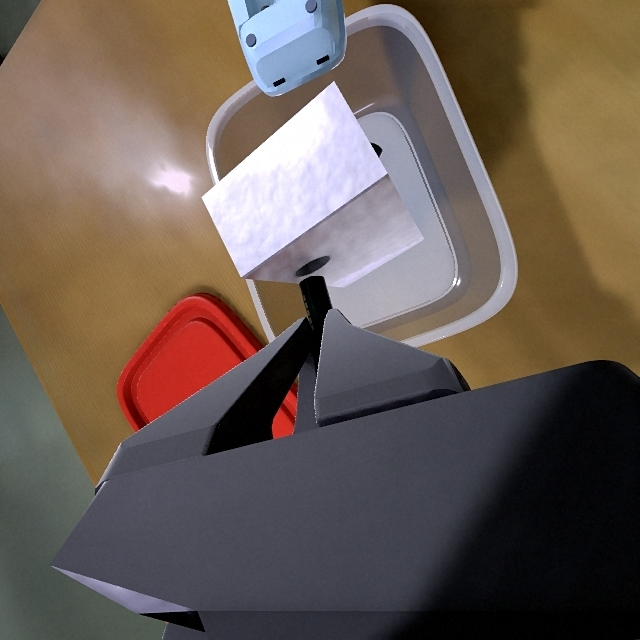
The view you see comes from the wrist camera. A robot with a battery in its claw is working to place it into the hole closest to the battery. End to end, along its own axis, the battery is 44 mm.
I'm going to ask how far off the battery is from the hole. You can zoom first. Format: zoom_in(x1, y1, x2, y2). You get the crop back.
zoom_in(250, 230, 370, 350)
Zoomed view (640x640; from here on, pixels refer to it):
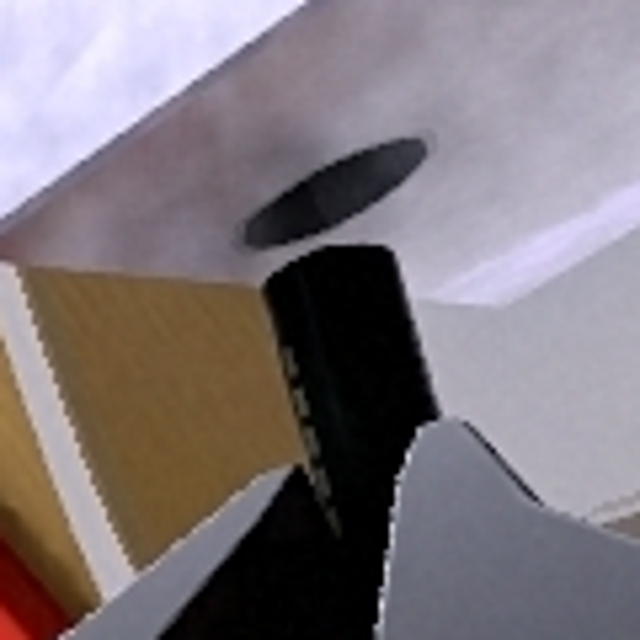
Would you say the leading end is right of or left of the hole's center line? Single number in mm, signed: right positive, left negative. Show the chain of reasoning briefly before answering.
Leading end at (323, 253), hole at (333, 196)
Gap along the axis ≈ 3.3 mm
Pushed straight in, it lands at (302, 215)
Its miss has a component of 36.0 px left
Scale that way ≈ 13.71 px/mm
Offset = 36.0 / 13.71 = 2.6 mm
So: -2.6
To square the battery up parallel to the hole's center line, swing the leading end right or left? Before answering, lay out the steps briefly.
Leading end at (323, 253)
10 mm back along its center line: (359, 381)
If it were straight, that would be at (385, 373)
The difference has a component of 26.9 px left
At about 13.89 px/mm, that's 26.9 / 13.89 = 1.9 mm
Its rear end leans asin(1.9 / 10) = 11° that way, so its leading end points right
So: Left
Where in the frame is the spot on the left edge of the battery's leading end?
(258, 274)
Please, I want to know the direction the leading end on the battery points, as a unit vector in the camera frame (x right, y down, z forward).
[-0.26, -0.94, 0.21]
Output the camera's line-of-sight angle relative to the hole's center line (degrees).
74°
